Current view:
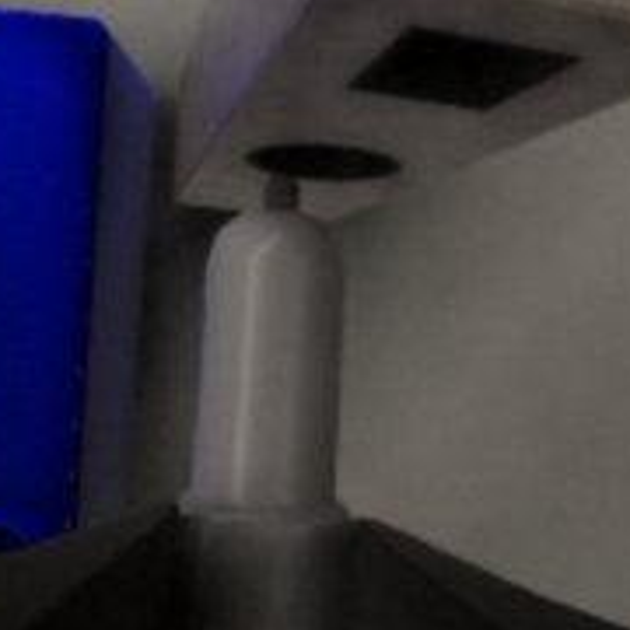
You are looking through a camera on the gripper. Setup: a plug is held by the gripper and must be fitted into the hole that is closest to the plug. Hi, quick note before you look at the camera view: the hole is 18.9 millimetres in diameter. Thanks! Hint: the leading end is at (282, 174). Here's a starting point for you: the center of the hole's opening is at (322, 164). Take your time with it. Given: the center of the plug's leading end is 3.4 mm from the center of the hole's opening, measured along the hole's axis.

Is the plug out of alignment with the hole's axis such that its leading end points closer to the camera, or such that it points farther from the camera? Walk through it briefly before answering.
If it were straight, the plug would be seen about 78° from end-on
It's seen about 72° from end-on
Its rear end leans 78 - 72 = 6° closer to the camera, so its leading end points farther from the camera
Answer: Farther
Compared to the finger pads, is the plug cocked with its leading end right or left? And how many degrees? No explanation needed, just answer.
Left, 2°
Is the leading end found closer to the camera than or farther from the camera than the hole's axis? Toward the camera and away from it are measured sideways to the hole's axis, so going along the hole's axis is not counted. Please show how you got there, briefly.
Leading end at (282, 174), hole at (322, 164)
Gap along the axis ≈ 3.4 mm
Pushed straight in, it lands at (284, 148)
Its miss has a component of 13.6 px closer to the camera
Scale that way ≈ 1.81 px/mm
Offset = 13.6 / 1.81 = 7.5 mm
Answer: Closer
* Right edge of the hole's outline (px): (390, 168)
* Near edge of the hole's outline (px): (325, 146)
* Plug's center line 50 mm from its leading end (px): (259, 557)
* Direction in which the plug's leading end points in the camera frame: [0.06, -1.00, 0.02]
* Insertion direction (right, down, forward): [0.07, -0.99, -0.08]
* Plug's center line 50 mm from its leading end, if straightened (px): (258, 547)
